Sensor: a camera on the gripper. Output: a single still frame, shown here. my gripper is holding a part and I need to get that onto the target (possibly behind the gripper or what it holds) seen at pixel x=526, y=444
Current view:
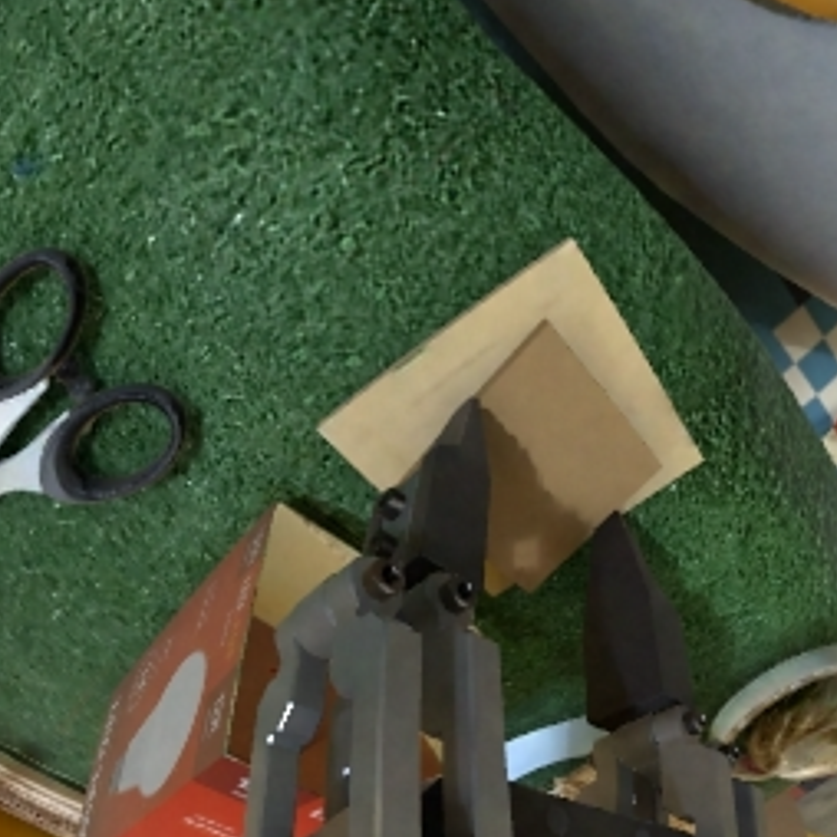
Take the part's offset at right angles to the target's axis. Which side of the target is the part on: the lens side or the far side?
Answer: the far side
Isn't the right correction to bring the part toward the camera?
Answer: Yes
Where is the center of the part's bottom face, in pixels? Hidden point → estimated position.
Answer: (534, 466)
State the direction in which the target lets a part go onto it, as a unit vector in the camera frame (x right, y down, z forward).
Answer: [-0.22, -0.54, 0.81]
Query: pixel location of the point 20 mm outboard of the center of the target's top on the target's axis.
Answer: (541, 490)
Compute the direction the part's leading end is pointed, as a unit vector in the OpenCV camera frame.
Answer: [-0.23, -0.51, 0.83]
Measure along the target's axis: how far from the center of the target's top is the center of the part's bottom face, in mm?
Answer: 1.7 mm
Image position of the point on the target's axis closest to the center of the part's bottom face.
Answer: (527, 448)
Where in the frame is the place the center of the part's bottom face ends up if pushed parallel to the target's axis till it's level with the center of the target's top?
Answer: (533, 462)
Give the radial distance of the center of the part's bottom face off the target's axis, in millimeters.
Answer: 5.8 mm
